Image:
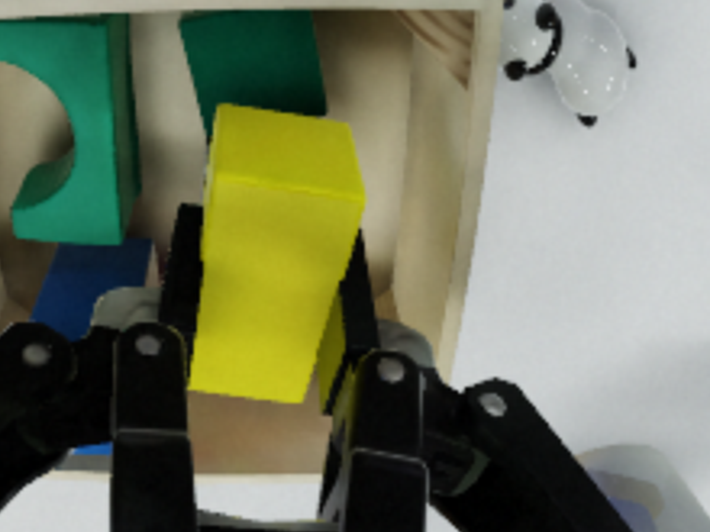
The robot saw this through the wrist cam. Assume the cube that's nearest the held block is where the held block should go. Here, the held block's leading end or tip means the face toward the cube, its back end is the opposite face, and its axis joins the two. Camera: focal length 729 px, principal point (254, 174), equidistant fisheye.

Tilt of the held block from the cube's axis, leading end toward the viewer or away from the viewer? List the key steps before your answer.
If it were straight, the held block would be seen about 32° from end-on
It's seen about 37° from end-on
Its back end leans 37 - 32 = 5° away from the viewer, so its leading end points toward the viewer
Answer: Toward

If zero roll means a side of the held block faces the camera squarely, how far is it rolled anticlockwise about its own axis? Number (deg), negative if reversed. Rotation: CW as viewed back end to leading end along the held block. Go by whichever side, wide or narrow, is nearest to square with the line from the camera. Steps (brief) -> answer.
Across its leading end, its midline runs from (201, 213) to (322, 231)
Square to the camera, that would run from (200, 220) to (324, 224)
So it's rolled about 8° clockwise
Answer: -8

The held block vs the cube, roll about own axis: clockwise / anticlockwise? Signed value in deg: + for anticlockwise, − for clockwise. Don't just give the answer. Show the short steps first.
Across its leading end, its midline runs from (201, 213) to (322, 231)
Matched to the cube, that would run from (200, 214) to (323, 230)
So it's rolled about 1° clockwise
Answer: -1
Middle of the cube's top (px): (261, 207)
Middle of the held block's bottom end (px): (262, 222)
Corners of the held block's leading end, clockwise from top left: (217, 101), (351, 122), (298, 319), (188, 304)
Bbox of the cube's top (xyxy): [191, 142, 335, 265]
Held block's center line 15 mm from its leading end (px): (261, 263)
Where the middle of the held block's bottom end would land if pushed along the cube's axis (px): (262, 208)
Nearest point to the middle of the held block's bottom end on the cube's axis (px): (261, 221)
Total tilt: 5°
